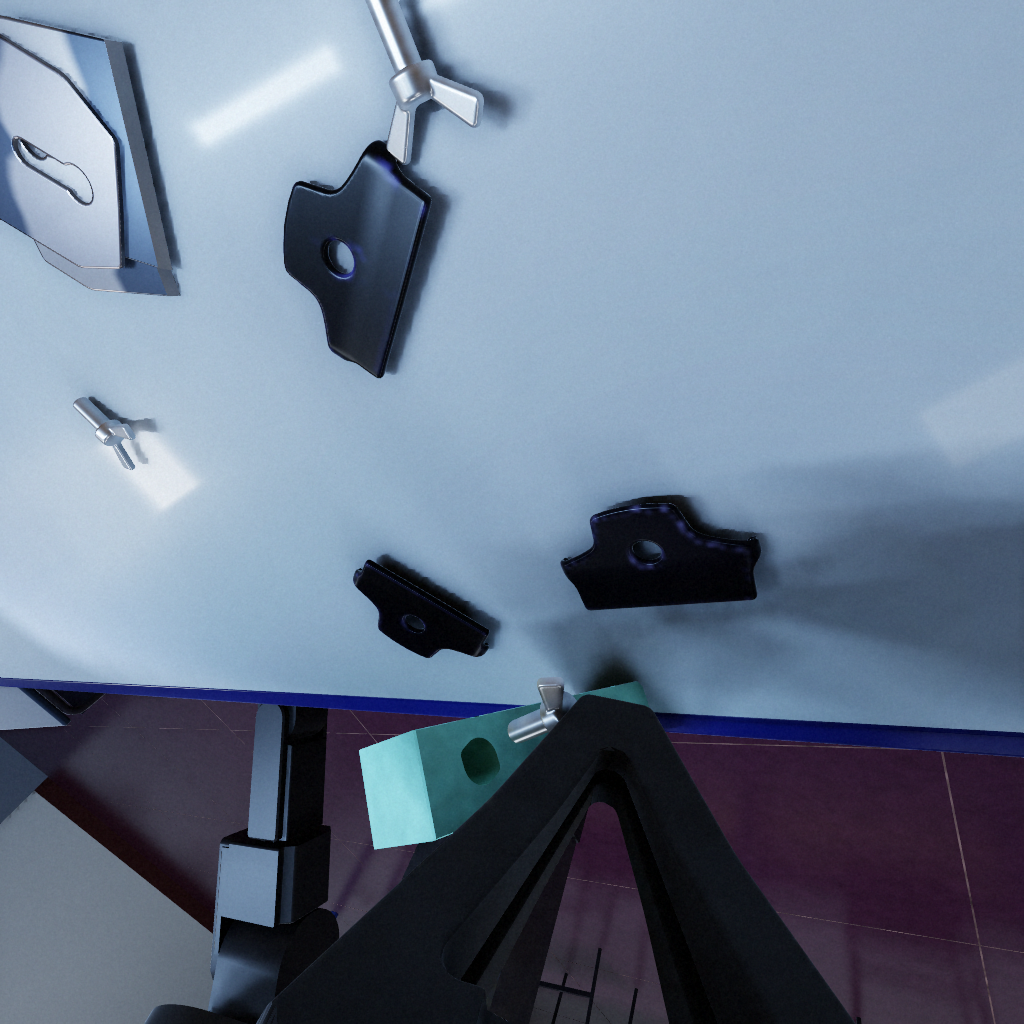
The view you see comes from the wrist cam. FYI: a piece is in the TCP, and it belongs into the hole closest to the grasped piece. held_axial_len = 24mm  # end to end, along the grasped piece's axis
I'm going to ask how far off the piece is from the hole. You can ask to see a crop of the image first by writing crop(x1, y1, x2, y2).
crop(420, 650, 630, 860)
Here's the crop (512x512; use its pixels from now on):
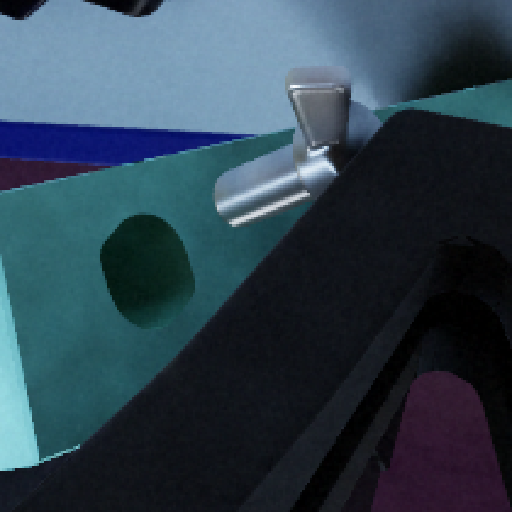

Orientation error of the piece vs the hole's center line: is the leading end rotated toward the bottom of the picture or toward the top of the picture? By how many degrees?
Down, 3.9°

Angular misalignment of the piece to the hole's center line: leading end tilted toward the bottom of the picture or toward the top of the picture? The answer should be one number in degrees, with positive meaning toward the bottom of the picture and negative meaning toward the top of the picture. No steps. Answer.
3.9

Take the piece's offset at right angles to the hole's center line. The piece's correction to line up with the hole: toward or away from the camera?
Toward

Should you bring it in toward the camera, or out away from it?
In toward the camera

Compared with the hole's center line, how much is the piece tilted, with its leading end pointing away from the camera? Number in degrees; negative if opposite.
-2.8

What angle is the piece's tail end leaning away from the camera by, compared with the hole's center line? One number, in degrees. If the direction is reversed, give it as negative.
2.8

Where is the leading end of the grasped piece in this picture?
(230,201)

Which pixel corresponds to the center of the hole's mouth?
(148,269)

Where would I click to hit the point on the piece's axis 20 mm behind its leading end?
(394,133)

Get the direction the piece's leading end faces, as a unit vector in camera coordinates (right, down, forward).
[-0.66, 0.49, 0.57]

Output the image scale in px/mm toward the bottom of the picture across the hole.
11.8

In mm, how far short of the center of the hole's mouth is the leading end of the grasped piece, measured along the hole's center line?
10.1 mm

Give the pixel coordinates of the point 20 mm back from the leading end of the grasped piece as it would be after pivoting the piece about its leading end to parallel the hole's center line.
(392,152)

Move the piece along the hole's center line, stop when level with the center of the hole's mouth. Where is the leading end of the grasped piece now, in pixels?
(160,222)
